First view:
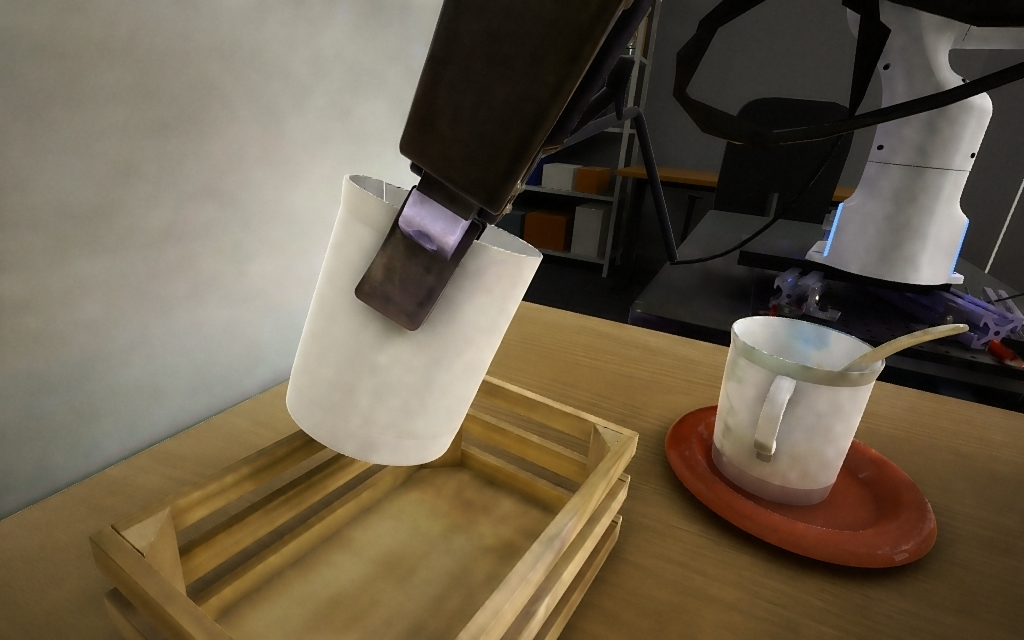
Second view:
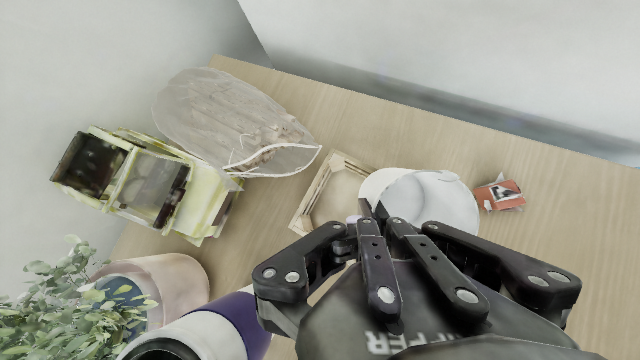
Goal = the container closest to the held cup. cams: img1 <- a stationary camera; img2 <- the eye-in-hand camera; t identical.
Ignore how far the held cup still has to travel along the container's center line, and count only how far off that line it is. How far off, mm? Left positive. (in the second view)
-18.9 mm

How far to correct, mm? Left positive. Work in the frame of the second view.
18.9 mm

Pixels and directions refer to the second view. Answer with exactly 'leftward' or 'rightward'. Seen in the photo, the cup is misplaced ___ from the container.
rightward

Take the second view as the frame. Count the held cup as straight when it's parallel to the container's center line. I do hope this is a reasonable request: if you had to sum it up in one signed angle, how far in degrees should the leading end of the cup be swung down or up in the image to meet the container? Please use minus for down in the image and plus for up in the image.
-18°

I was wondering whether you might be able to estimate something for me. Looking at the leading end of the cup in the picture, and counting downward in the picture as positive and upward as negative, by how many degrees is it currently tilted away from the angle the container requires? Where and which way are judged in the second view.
-18°

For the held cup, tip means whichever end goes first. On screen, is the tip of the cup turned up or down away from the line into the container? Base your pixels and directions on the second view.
up

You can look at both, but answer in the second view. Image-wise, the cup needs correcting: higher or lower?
Lower

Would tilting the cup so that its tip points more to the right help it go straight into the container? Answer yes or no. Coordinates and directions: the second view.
yes
